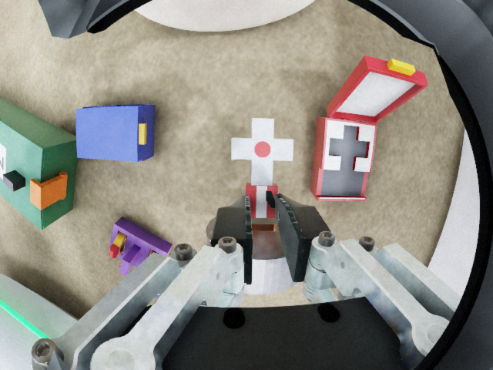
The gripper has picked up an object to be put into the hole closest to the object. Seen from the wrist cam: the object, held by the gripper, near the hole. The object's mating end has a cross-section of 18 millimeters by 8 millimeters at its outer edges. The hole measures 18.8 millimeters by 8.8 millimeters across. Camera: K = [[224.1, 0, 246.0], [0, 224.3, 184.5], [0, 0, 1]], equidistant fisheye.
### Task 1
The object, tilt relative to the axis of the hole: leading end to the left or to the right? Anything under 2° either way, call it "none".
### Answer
none
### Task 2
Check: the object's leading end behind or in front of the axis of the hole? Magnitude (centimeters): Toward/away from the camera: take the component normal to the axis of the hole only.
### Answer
0.0 cm
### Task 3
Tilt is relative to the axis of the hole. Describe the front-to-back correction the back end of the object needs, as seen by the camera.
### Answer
Leaning toward the camera
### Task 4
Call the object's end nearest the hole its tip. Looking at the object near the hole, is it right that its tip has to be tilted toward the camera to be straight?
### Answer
No
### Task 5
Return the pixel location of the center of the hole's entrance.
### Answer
(259, 227)
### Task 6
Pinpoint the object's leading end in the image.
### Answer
(260, 215)
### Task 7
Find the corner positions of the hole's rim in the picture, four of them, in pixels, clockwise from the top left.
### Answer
(244, 223), (274, 224), (275, 231), (243, 230)
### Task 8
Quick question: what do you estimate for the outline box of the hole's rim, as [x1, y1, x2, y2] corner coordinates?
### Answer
[243, 223, 275, 231]
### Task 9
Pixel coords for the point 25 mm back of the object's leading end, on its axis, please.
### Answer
(261, 174)
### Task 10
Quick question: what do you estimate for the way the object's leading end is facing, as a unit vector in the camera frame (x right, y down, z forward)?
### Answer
[-0.01, 0.97, 0.24]
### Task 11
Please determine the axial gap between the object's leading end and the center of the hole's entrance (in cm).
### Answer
0.8
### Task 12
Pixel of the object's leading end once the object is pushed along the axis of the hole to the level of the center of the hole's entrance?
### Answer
(260, 227)
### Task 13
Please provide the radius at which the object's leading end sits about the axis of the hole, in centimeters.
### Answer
0.0
